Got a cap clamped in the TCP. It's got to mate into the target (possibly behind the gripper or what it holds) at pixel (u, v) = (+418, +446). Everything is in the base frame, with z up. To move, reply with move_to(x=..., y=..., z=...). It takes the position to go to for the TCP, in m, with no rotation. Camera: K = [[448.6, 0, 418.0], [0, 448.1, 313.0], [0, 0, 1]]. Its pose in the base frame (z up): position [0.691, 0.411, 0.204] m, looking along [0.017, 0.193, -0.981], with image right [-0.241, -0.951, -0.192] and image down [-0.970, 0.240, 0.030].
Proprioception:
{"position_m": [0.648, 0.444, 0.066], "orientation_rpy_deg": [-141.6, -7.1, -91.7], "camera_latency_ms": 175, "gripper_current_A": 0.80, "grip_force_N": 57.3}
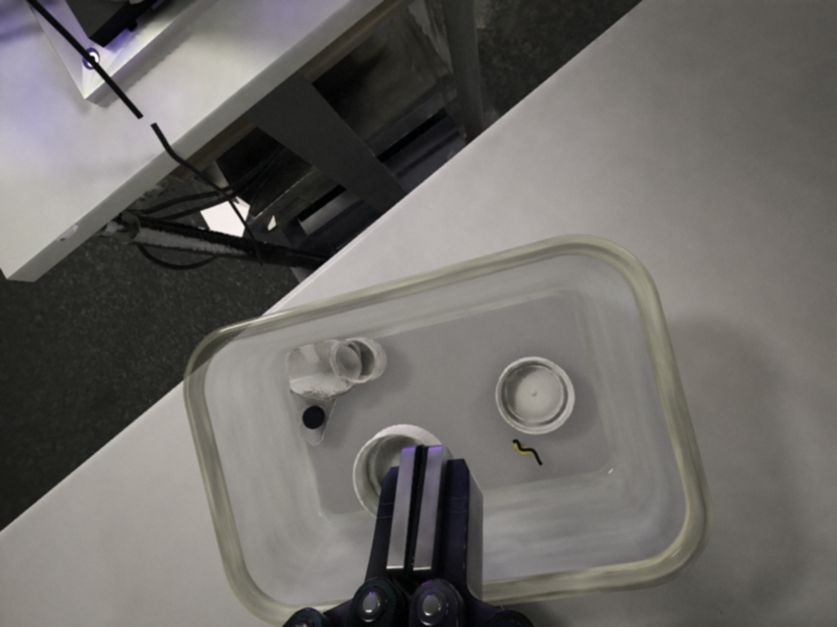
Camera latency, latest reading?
175 ms
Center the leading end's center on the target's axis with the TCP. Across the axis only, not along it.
move_to(x=0.654, y=0.439, z=0.066)
